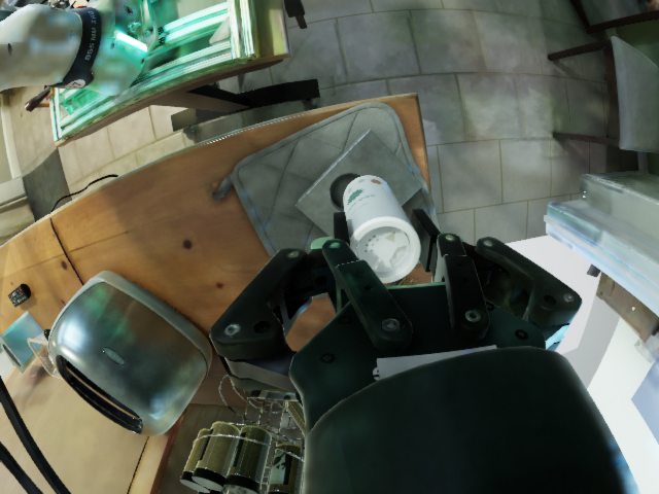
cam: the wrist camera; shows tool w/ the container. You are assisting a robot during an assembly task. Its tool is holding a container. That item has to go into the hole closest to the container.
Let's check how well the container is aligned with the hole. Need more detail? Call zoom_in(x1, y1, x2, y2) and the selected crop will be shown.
zoom_in(250, 120, 430, 300)
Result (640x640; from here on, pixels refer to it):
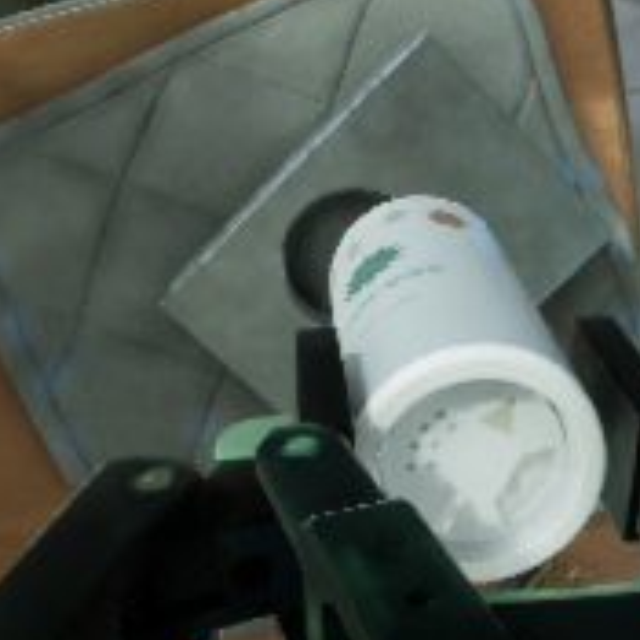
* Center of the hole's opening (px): [355, 262]
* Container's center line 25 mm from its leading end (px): [430, 321]
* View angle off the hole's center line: 13.4°
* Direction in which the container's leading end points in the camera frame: [0.02, -0.49, 0.87]
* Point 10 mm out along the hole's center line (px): [356, 270]
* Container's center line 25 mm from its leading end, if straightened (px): [429, 310]
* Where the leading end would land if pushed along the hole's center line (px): [395, 221]
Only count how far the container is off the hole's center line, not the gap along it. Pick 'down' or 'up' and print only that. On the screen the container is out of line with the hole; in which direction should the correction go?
down
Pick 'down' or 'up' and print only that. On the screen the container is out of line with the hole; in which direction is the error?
up
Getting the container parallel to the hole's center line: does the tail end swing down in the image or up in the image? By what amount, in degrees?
5.2° up
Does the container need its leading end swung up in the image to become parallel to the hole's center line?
No
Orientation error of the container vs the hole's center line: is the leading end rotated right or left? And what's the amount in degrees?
1.0° left
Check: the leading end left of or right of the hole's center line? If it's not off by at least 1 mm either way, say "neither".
Right
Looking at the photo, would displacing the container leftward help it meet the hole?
Yes
